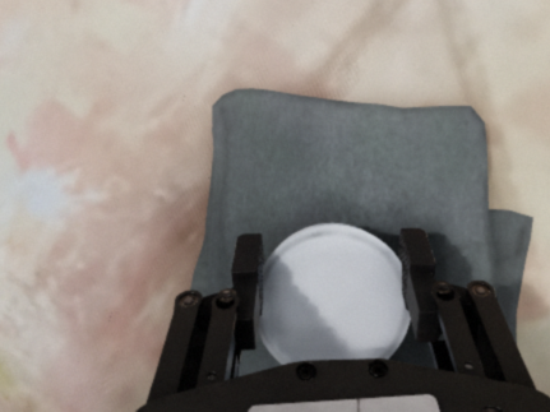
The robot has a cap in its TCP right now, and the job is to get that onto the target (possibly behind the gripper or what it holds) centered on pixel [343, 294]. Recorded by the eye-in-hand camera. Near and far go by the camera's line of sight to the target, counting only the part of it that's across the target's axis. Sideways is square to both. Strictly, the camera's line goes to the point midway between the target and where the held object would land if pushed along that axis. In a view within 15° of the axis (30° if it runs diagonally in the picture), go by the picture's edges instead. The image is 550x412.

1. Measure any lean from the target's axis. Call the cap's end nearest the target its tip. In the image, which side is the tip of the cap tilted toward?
Left
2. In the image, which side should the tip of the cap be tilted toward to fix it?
Right
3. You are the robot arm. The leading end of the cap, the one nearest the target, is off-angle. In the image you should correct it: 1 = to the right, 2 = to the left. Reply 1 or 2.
1
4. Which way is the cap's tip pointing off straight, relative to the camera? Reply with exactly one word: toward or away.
away
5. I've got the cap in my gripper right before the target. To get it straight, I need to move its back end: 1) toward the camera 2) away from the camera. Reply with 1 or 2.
2
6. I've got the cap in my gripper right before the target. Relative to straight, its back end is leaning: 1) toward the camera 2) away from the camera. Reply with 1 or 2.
1
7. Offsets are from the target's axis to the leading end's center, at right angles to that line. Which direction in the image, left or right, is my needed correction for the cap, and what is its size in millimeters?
Right, 4 mm
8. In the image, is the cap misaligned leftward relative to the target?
Yes
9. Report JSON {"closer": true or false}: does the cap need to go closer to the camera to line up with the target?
{"closer": false}
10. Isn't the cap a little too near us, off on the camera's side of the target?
Yes
